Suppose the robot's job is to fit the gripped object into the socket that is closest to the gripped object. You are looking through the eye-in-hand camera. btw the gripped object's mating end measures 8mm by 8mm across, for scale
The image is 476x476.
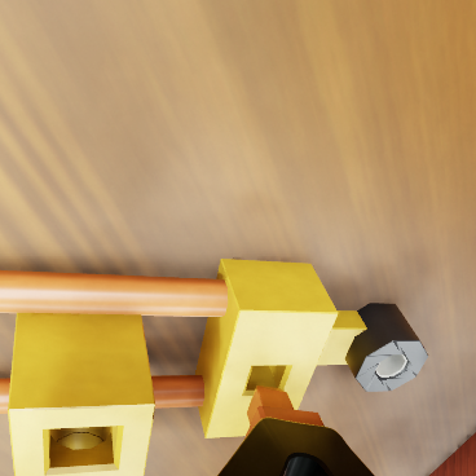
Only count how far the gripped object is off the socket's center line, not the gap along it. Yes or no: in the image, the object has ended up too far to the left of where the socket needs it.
Yes
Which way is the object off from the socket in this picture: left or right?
left
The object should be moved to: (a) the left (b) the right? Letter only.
b
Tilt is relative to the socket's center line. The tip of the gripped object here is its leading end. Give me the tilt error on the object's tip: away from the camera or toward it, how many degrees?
Away from the camera, 9°
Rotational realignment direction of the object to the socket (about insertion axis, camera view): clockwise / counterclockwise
counterclockwise
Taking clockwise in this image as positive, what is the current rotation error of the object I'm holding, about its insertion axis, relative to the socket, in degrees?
+8°
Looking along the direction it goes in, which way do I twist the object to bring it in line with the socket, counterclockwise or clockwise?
Twist it 8° counterclockwise.
